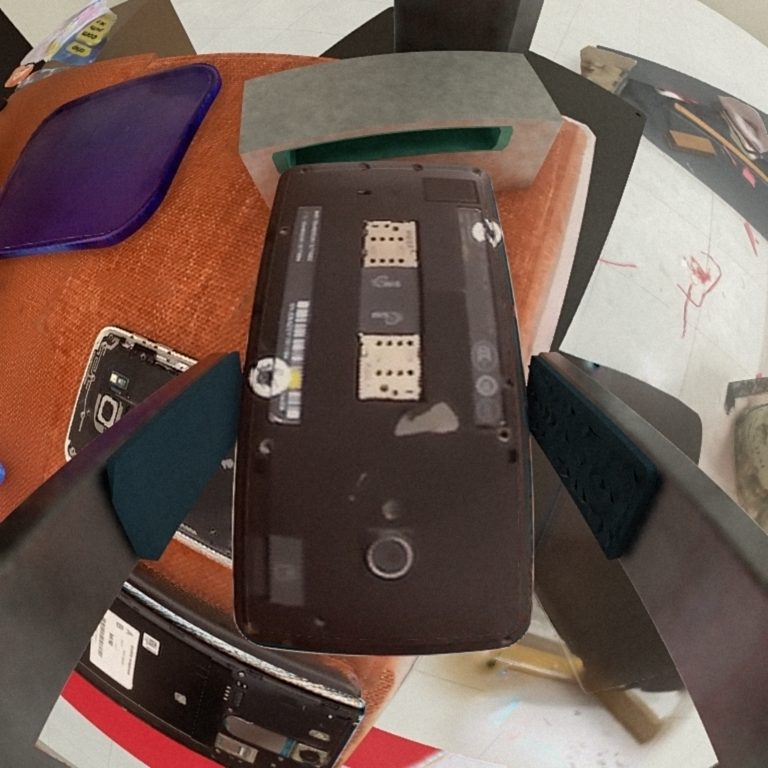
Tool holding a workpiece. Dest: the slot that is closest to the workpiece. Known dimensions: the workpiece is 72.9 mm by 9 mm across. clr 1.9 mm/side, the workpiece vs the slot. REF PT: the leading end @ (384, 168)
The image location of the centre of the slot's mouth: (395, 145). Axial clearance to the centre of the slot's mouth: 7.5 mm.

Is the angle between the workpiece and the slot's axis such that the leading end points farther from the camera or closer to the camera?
farther

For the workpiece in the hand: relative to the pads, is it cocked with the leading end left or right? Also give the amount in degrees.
0 deg

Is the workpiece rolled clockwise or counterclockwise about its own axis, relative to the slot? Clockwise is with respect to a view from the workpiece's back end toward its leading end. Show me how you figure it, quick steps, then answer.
Across its leading end, its midline runs from (292, 173) to (476, 172)
Matched to the slot, that would run from (292, 175) to (477, 170)
So it's rolled about 2° clockwise
So: clockwise

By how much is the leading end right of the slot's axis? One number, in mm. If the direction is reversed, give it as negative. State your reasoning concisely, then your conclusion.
Leading end at (384, 168), slot at (395, 145)
Gap along the axis ≈ 7.5 mm
Pushed straight in, it lands at (380, 153)
Its miss has a component of 16.4 px left
Scale that way ≈ 2.81 px/mm
Offset = 16.4 / 2.81 = 5.8 mm
So: -5.8

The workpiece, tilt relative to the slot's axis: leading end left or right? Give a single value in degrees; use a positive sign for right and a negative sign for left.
+7

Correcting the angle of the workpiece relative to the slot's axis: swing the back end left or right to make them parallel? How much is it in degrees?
7 deg right

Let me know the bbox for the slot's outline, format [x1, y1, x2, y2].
[283, 127, 502, 173]

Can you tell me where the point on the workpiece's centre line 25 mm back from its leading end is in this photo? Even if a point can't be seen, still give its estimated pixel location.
(383, 219)

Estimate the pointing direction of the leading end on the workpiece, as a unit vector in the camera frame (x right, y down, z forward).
[0.00, -0.96, 0.29]

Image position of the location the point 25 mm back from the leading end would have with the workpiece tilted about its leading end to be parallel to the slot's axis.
(396, 226)
